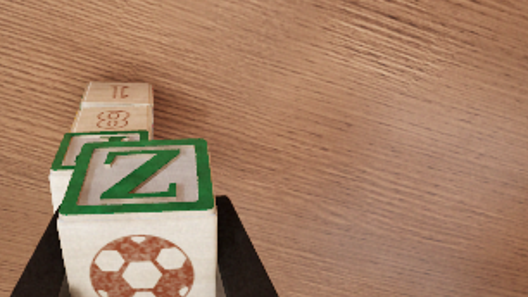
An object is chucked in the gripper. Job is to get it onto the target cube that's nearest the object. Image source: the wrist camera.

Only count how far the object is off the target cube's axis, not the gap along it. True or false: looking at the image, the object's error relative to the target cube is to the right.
True

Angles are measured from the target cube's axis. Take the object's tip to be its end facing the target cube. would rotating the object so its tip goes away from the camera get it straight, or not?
yes

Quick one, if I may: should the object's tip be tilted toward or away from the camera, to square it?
Away

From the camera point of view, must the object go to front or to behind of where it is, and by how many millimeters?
To behind, 20.5 mm

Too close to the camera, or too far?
Too close.

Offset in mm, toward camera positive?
20.5 mm

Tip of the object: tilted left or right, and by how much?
Right by 3°
